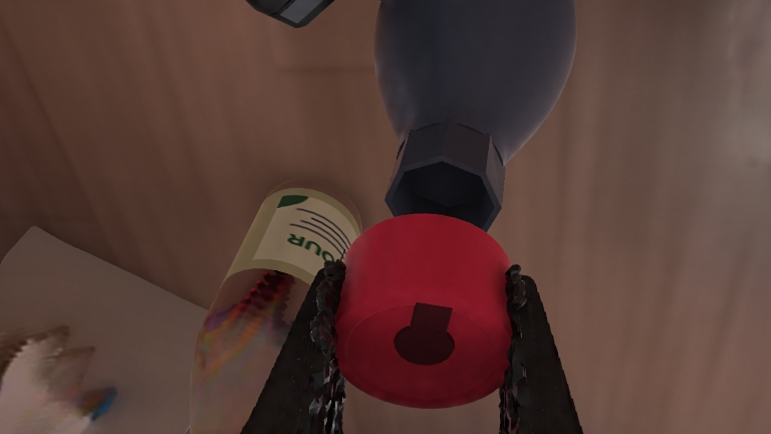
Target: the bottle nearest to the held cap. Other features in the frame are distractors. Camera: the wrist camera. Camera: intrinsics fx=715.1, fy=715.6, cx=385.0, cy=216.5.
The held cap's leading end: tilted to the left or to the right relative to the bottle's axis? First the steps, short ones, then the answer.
Leading end at (427, 276)
10 mm back along its center line: (424, 316)
If it were straight, that would be at (419, 315)
The difference has a component of 4.8 px to the right
At about 5.64 px/mm, that's 4.8 / 5.64 = 0.9 mm
Its tail end leans asin(0.9 / 10) = 5° that way, so its leading end points to the left
=> Left
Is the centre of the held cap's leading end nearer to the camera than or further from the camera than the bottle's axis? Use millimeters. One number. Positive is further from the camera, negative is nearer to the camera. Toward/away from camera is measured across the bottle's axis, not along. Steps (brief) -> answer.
Leading end at (427, 276), bottle at (442, 204)
Gap along the axis ≈ 30.7 mm
Pushed straight on, it lands at (446, 179)
Its miss has a component of 25.4 px nearer to the camera
Scale that way ≈ 3.51 px/mm
Offset = 25.4 / 3.51 = 7.2 mm
=> -7.2
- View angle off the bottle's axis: 39°
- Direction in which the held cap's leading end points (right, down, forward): [0.10, -0.66, 0.75]
